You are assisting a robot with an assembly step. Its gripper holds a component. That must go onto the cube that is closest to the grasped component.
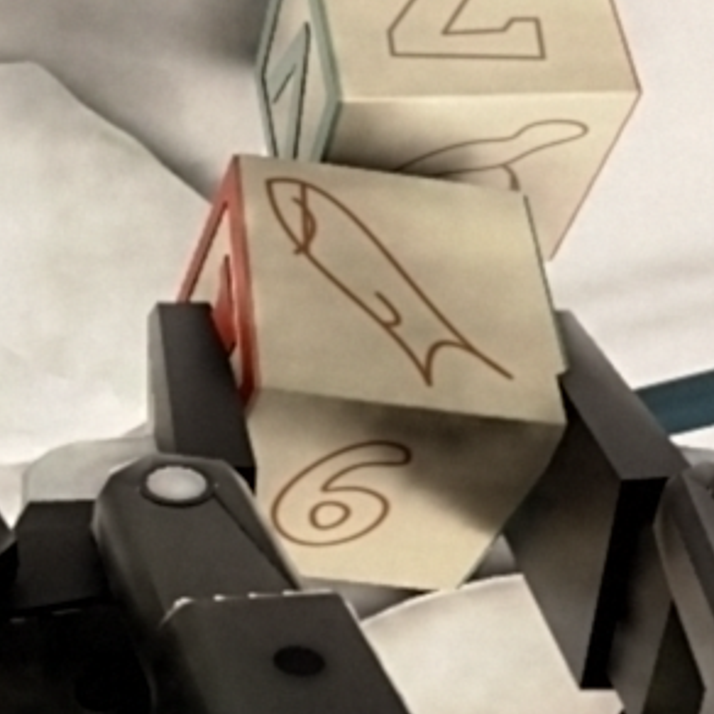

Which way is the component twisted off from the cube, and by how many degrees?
Clockwise, 8°

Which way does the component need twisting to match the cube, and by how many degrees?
Counterclockwise, 8°
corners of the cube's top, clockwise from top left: (337, 100), (647, 93), (551, 266), (284, 274)
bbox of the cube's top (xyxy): [284, 93, 647, 274]
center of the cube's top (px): (453, 190)

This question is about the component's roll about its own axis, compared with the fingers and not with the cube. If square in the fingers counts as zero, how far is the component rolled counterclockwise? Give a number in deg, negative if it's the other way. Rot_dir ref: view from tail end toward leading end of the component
-10
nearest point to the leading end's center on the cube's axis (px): (463, 235)
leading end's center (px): (333, 268)

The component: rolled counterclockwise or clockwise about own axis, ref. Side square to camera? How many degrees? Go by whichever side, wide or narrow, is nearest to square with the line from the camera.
clockwise, 24°
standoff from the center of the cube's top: 5.9 mm
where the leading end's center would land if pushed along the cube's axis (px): (325, 223)

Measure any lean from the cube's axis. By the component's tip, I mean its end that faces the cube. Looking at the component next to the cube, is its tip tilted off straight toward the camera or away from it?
Its tip is tilted off away from the camera.

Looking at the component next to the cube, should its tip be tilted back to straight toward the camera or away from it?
Its tip should be tilted back toward the camera.
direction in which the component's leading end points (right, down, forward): [0.02, -0.80, 0.61]
